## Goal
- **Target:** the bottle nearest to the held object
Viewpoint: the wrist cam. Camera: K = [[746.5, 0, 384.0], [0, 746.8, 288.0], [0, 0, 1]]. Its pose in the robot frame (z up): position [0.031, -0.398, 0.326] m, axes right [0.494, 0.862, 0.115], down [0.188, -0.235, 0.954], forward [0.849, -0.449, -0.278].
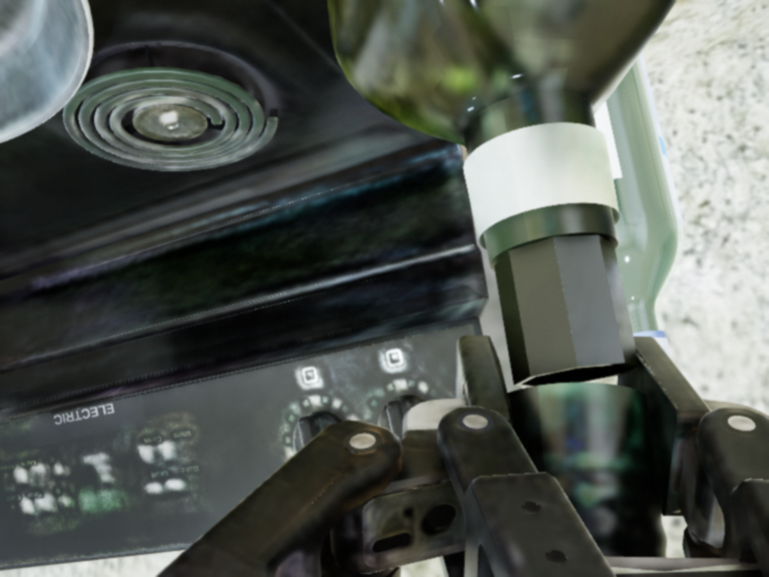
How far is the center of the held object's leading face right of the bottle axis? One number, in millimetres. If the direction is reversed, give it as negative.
-3

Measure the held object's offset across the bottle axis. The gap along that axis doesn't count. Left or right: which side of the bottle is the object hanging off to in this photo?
left

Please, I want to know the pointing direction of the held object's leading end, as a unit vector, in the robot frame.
[0.19, 0.04, -0.98]

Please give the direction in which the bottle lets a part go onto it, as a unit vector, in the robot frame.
[0.00, 0.00, -1.00]

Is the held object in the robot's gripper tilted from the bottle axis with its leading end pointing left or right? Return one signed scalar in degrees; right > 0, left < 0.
5

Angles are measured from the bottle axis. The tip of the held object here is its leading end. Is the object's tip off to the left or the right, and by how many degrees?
The right, 5°

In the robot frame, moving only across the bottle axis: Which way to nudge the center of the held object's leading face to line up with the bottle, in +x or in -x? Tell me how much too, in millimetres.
+x, 3 mm

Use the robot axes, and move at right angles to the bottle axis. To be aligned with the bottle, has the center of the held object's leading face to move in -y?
no

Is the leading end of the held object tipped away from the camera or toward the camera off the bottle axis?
away

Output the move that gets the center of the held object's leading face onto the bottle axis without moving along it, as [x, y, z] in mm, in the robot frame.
[2.7, 1.9, 0.0]

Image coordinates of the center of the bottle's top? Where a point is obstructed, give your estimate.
x=575, y=376

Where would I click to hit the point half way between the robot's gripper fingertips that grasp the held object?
x=552, y=376

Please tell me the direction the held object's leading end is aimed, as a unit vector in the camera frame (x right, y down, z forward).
[0.02, -0.91, 0.41]

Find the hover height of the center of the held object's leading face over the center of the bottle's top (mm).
6 mm

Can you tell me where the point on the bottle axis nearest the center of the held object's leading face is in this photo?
x=580, y=403

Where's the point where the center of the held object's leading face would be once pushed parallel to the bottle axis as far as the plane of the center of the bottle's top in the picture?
x=562, y=376
